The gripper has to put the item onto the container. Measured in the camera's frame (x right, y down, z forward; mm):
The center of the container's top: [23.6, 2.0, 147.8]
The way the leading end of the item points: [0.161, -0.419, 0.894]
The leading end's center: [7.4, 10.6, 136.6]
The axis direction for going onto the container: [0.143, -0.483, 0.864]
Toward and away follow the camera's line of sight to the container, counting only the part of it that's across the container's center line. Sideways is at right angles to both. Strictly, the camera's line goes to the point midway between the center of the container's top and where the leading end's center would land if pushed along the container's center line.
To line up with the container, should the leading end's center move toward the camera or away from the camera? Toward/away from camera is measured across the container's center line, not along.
Toward

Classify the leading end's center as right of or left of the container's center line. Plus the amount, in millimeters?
14.0 mm left

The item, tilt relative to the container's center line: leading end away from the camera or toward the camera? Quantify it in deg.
4.0 degrees away

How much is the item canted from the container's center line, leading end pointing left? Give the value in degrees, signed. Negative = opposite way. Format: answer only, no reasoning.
-1.2
